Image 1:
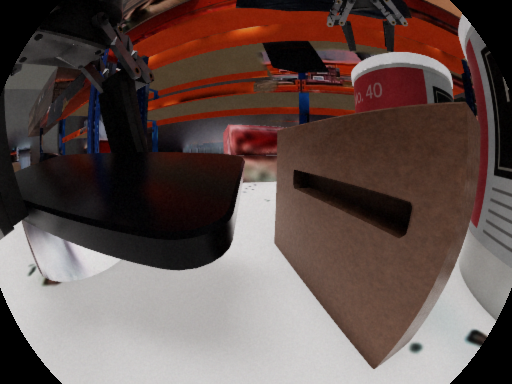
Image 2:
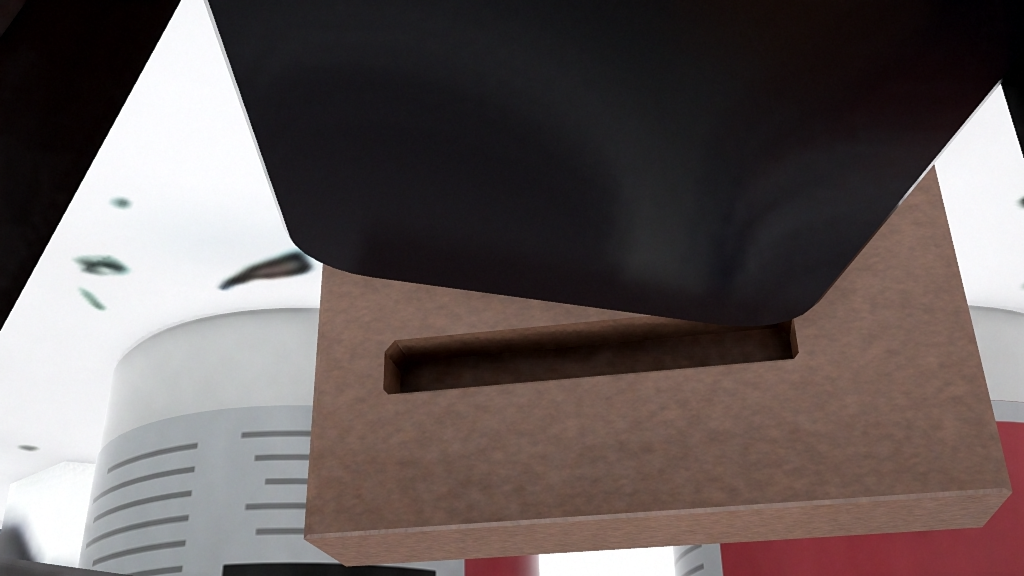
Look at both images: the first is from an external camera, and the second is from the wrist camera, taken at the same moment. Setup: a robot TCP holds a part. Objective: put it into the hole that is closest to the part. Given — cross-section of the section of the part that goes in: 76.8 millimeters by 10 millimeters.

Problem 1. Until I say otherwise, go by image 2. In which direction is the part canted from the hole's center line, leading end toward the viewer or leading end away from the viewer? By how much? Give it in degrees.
Away, 7.3 deg
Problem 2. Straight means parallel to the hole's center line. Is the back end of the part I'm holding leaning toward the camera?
Yes.
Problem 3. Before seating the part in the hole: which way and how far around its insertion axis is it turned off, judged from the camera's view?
clockwise 8.8°
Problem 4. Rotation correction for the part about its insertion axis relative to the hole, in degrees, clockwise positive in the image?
-8.8
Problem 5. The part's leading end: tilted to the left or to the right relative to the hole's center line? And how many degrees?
Left, 11.9 deg
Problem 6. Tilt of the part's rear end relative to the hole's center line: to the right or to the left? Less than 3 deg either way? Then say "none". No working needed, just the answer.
Right
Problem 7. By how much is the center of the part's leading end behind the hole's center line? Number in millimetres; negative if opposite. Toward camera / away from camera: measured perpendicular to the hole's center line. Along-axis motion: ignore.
-4
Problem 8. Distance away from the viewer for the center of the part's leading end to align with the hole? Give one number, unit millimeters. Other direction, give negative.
+4
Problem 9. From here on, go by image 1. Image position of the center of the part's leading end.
(241, 187)
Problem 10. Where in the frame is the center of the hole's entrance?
(331, 192)
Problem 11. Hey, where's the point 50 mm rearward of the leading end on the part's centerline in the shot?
(121, 179)
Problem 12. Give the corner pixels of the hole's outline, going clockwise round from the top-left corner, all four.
(293, 169), (413, 203), (404, 241), (292, 187)
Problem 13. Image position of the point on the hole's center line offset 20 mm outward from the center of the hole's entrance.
(290, 194)
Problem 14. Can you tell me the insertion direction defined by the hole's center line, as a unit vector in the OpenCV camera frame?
[0.97, -0.05, 0.24]
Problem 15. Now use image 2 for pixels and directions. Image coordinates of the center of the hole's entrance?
(583, 349)
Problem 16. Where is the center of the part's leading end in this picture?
(545, 275)
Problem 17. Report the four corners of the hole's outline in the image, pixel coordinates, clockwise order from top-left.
(385, 341), (791, 302), (799, 358), (382, 395)
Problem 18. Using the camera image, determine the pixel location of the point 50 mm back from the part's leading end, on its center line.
(580, 95)
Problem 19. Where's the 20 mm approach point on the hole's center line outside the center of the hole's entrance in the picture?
(568, 304)
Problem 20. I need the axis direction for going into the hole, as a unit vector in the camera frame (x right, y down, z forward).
[0.19, 0.44, 0.88]
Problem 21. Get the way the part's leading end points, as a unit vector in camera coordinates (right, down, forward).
[-0.05, 0.39, 0.92]
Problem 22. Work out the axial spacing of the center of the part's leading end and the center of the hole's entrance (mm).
39 mm
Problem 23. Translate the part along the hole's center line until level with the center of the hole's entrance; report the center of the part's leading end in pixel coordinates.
(578, 369)
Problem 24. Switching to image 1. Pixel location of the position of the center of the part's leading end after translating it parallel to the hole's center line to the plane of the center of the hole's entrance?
(334, 183)
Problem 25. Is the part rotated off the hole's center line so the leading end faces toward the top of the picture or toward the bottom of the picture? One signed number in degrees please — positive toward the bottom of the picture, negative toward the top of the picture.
+6.9
